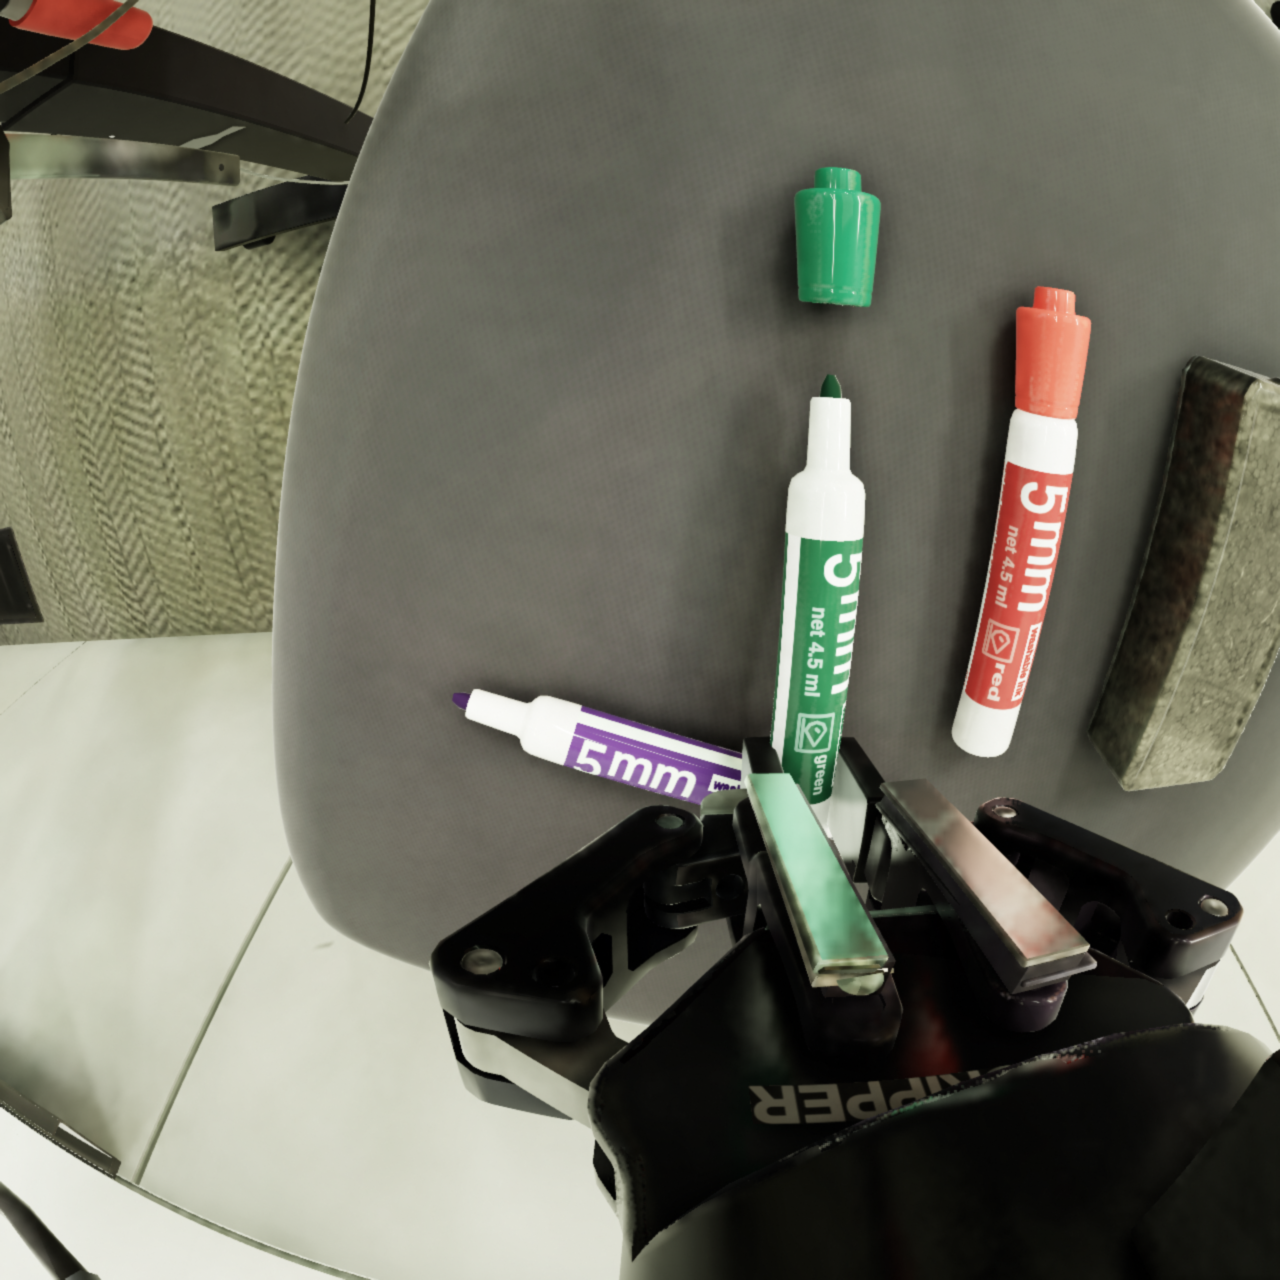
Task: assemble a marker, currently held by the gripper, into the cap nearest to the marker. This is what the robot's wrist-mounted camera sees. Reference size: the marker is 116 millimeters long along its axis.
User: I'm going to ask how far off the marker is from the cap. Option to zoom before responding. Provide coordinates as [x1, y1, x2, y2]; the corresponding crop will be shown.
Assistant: [690, 260, 960, 530]
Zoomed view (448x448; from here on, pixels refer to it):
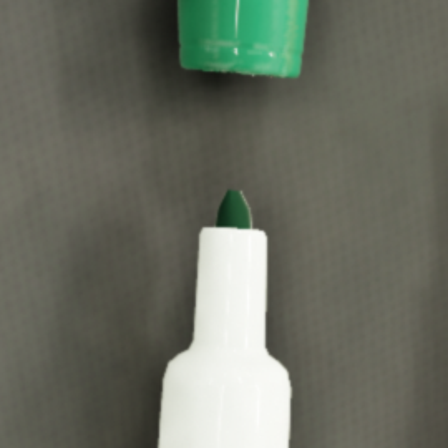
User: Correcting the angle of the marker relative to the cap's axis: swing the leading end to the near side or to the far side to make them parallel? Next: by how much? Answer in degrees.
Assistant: near side, 9 degrees
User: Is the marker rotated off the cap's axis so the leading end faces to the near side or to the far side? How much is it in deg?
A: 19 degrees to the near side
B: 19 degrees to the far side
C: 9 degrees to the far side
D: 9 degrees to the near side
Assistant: C
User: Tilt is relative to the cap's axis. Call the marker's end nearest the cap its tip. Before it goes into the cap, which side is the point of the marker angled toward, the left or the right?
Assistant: It's angled toward the left.
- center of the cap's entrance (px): (239, 72)
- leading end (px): (234, 190)
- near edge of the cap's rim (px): (239, 72)
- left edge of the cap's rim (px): (187, 68)
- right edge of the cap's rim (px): (292, 78)
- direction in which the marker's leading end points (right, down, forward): [0.00, -0.94, -0.34]
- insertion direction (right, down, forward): [0.00, -0.87, -0.49]
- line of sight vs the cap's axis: 89 degrees
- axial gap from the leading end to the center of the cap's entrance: 15.6 mm
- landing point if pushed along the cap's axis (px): (240, 72)
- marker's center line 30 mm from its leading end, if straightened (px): (216, 408)
